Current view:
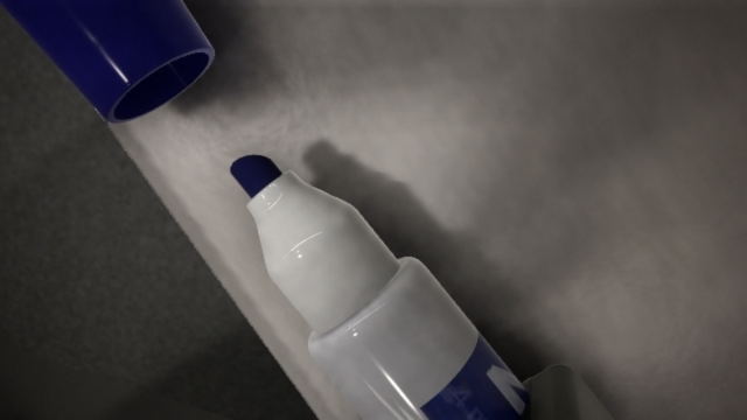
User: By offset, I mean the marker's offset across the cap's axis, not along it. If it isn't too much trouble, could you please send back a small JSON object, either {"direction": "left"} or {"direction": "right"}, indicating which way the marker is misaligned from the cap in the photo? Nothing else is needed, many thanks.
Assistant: {"direction": "right"}
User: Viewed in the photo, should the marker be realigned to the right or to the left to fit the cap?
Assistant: Left
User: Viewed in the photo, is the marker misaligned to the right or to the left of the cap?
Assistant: Right
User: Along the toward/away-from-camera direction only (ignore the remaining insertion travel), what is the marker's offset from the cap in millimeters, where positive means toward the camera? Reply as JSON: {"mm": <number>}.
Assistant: {"mm": 5}
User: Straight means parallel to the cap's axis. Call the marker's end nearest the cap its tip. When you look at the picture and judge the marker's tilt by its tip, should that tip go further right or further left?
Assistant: The tip should go further right.
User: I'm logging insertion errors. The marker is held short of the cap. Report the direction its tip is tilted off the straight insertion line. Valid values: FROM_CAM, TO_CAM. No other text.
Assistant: FROM_CAM
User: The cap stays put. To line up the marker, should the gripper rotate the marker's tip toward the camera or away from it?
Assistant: Rotate the tip 3° toward the camera.
